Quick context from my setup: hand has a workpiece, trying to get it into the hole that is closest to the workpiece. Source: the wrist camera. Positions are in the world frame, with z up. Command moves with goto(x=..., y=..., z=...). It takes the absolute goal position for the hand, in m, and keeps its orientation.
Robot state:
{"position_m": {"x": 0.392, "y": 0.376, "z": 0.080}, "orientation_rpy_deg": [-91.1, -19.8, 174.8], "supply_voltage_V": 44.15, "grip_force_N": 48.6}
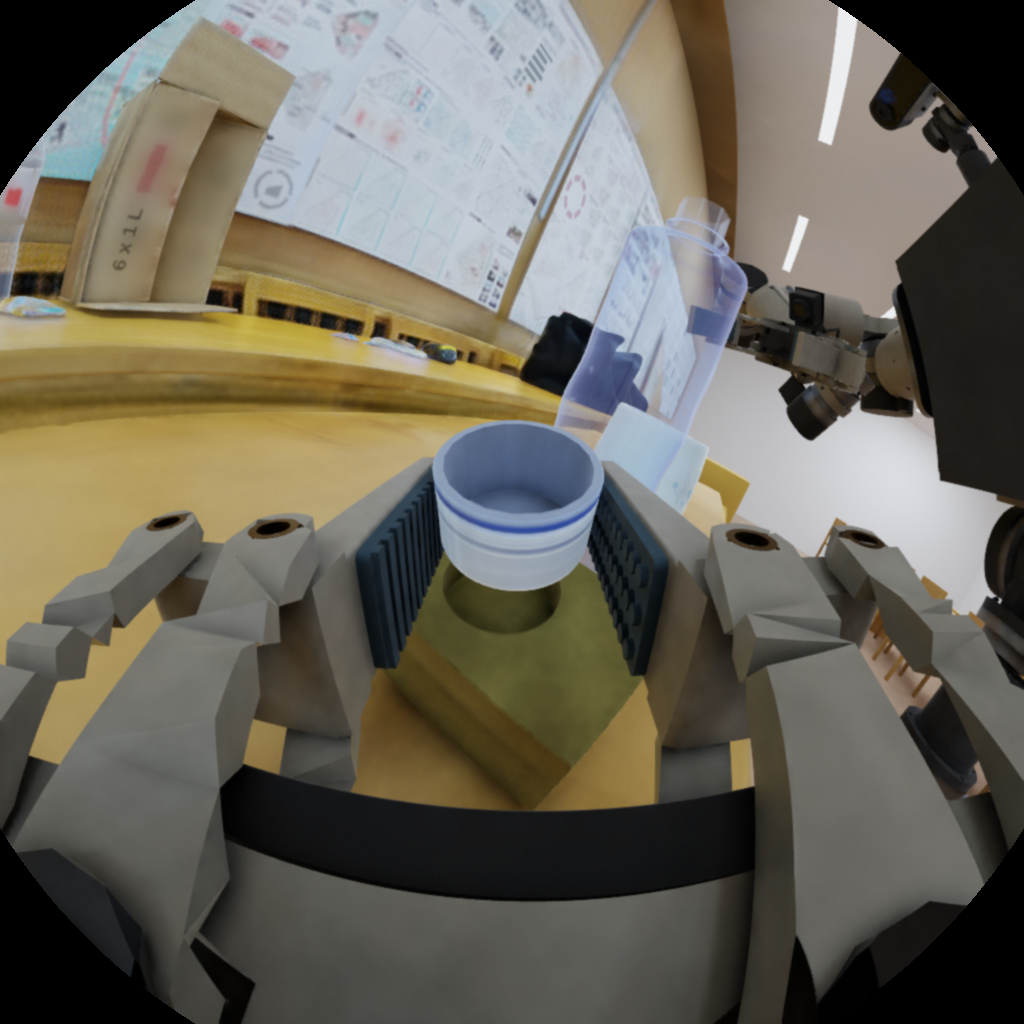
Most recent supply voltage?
44.15 V
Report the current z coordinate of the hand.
0.080 m
